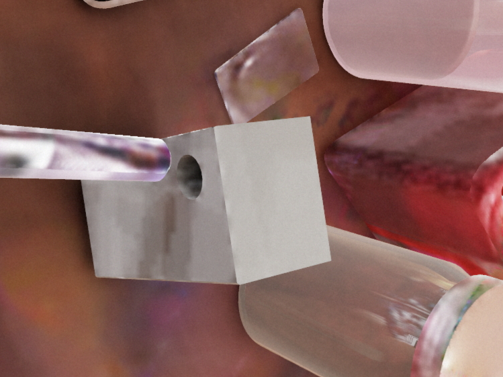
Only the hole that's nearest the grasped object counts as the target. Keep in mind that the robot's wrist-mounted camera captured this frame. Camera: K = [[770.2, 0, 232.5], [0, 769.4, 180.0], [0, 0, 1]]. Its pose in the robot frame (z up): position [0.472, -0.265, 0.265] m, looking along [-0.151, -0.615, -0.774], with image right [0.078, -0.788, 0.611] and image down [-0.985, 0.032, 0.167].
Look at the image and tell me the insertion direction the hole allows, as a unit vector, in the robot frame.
[0.10, -1.00, 0.00]

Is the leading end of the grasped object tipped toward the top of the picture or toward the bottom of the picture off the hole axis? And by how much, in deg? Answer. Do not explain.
down, 9°

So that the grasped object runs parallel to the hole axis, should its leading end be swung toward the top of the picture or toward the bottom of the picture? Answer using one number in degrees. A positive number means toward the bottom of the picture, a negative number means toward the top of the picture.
-9

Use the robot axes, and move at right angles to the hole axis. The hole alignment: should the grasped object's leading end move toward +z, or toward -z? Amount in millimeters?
+z, 6 mm

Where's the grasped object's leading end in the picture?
[163, 160]

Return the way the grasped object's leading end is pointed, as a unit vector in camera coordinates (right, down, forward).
[0.76, 0.03, 0.65]

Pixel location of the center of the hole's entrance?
[189, 177]

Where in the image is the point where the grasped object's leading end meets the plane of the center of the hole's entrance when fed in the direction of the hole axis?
[178, 158]

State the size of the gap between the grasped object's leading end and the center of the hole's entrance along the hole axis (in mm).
5 mm

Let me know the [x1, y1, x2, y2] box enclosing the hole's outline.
[176, 154, 202, 199]

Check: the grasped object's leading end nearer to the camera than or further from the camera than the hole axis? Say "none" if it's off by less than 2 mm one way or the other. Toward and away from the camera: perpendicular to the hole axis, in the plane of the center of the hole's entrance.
further

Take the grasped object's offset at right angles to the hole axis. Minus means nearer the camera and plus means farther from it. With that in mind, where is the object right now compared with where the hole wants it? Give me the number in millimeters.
+5 mm

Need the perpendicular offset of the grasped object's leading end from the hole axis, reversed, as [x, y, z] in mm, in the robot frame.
[-4.9, -0.5, 5.8]

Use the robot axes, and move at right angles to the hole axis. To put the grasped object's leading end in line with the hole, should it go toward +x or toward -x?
-x

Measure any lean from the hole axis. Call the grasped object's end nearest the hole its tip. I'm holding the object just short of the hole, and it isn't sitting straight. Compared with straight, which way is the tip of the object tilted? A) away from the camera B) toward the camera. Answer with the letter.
A

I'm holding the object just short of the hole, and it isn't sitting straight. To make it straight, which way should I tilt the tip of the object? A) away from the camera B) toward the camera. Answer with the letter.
B

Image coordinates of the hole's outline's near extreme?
[202, 175]

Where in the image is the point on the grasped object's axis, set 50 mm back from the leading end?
[7, 151]

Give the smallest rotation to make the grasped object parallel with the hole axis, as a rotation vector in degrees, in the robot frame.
[-2, 0, 9]
